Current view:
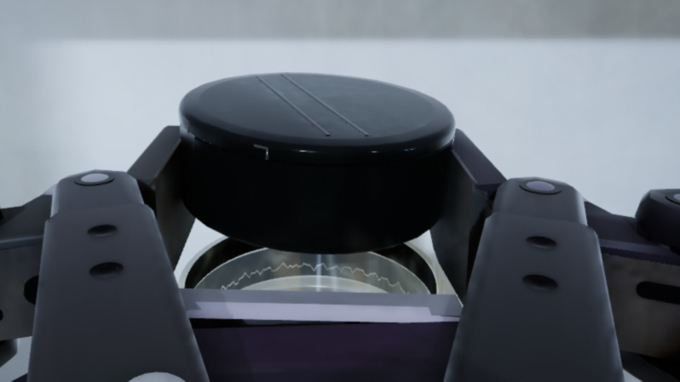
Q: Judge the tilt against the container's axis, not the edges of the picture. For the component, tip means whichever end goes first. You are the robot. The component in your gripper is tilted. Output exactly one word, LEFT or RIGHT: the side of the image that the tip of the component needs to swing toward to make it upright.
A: RIGHT
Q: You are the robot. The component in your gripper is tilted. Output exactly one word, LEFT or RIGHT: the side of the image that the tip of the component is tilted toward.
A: LEFT
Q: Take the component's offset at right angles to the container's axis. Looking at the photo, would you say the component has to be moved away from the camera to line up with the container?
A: No
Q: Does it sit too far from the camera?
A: Yes.
